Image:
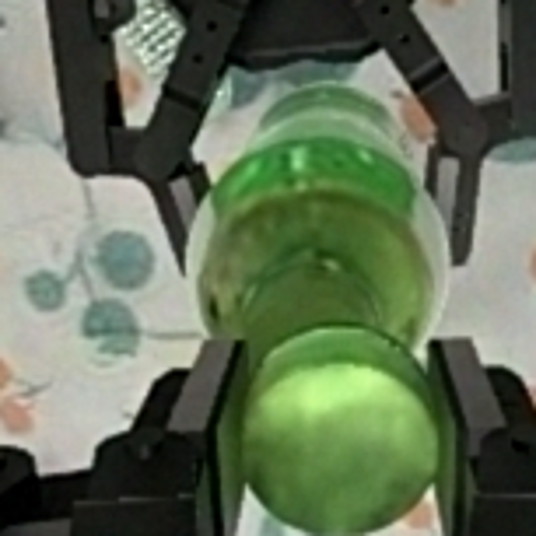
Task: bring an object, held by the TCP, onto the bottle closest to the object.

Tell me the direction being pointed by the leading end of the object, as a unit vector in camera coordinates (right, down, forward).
[-0.03, -0.24, 0.97]
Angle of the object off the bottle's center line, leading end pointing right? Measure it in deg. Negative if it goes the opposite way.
-1
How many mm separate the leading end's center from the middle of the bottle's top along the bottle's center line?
19.6 mm
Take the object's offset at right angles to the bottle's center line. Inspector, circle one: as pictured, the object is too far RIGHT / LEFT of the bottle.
Right
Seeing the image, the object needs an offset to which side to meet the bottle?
The left
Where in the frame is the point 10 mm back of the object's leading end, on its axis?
(339, 435)
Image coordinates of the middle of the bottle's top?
(308, 361)
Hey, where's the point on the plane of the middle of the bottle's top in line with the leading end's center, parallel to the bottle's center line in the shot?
(340, 362)
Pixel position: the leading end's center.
(339, 408)
